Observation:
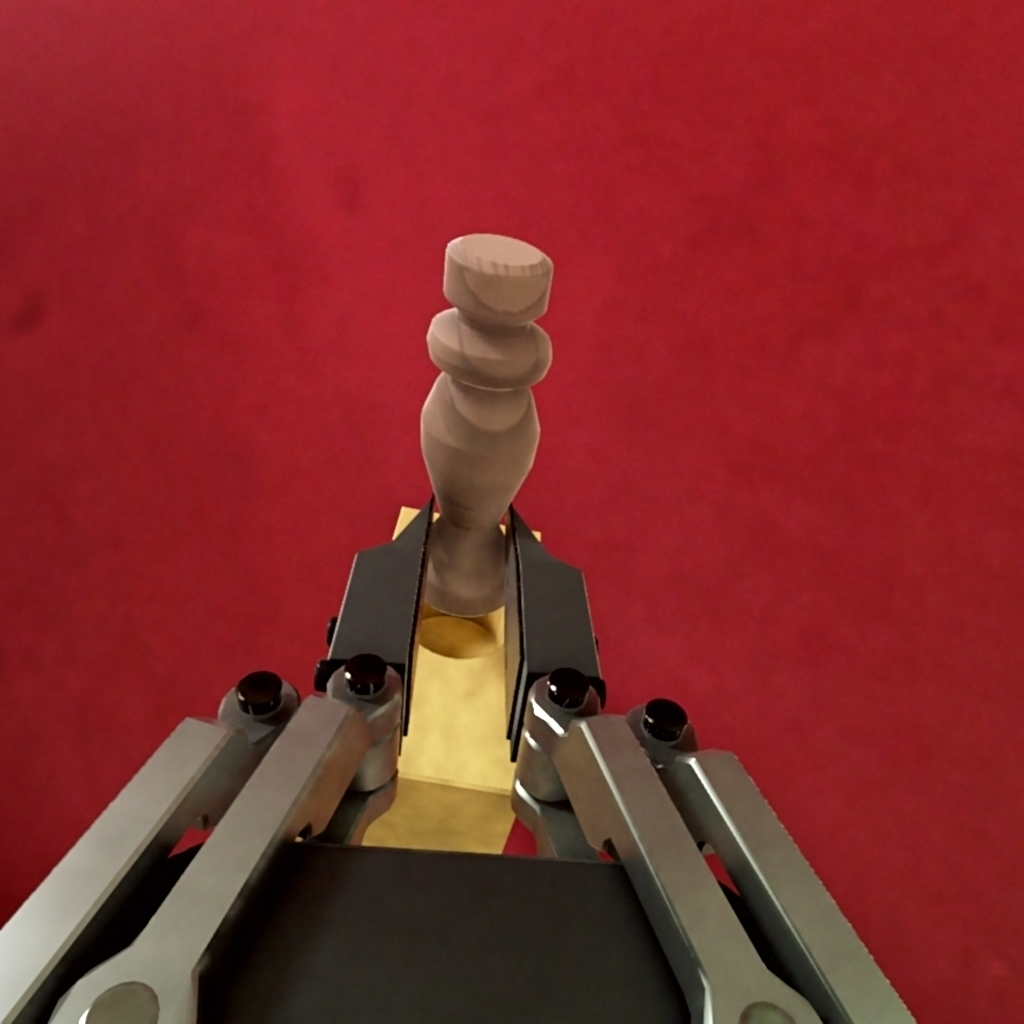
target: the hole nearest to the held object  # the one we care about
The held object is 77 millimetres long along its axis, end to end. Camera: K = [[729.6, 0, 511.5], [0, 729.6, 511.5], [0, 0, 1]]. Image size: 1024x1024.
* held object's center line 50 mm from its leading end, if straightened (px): [497, 403]
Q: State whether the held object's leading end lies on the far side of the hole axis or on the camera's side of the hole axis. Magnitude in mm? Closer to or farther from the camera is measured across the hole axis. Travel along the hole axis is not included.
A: camera's side, 3.4 mm
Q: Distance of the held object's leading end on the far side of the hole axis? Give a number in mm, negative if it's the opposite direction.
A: -3.4
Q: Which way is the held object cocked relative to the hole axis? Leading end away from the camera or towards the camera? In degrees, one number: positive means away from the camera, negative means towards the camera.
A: -1
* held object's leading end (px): [461, 586]
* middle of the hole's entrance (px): [457, 619]
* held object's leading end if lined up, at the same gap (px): [465, 576]
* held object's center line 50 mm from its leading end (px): [495, 399]
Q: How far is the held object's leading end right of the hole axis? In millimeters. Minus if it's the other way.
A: -0.5
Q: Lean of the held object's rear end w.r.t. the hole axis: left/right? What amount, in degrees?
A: 0°
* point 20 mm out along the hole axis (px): [468, 562]
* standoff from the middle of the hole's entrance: 15.3 mm
